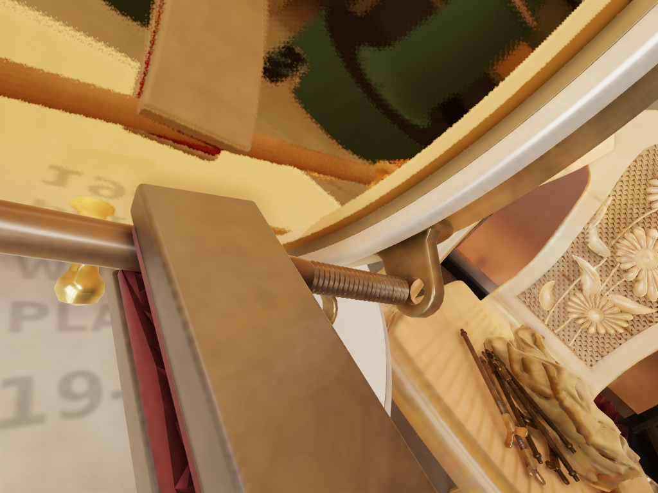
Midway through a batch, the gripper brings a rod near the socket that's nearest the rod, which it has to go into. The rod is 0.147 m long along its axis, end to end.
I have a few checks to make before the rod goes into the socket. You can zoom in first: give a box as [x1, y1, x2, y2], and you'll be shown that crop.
[270, 220, 460, 410]
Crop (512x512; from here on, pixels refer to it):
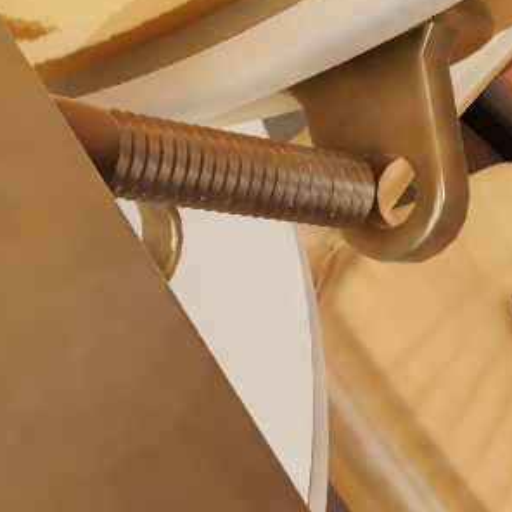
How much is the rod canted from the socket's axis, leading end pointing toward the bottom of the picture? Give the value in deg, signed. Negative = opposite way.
1
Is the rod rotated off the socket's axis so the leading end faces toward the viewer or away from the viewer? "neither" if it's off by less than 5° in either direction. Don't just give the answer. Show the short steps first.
Leading end at (352, 192)
20 mm back along its center line: (161, 161)
If it were straight, that would be at (181, 166)
The difference has a component of 22.0 px away from the viewer
At about 9.22 px/mm, that's 22.0 / 9.22 = 2.4 mm
Its rear end leans asin(2.4 / 20) = 7° that way, so its leading end points toward the viewer
Final answer: toward
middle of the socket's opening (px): (381, 190)
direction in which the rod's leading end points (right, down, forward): [0.81, 0.18, 0.55]
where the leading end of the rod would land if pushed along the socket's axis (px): (377, 196)
